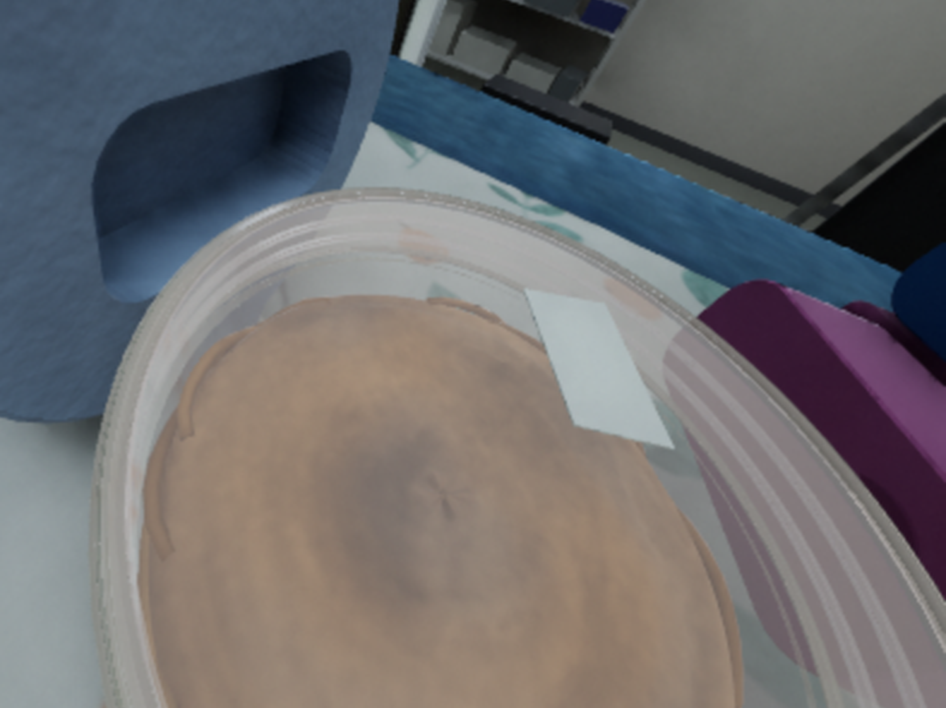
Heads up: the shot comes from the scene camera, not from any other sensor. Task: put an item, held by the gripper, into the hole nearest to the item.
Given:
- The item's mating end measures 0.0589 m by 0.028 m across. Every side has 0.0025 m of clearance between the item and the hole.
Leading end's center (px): x=768, y=430
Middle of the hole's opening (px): x=255, y=163
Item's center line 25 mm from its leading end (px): x=931, y=501
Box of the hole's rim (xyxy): [92, 51, 350, 303]
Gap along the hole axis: 92 mm
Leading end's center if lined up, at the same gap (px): x=826, y=478

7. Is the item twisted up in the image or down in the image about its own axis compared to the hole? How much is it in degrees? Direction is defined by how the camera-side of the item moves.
Up, 2.8°

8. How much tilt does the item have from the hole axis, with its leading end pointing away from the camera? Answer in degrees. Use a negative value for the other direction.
-11.1

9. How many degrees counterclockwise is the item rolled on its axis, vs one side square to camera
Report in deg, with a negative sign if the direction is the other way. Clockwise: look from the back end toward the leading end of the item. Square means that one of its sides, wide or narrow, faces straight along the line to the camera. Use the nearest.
35.2

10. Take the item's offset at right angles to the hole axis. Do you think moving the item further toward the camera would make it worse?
No

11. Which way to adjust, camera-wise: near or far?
Near.
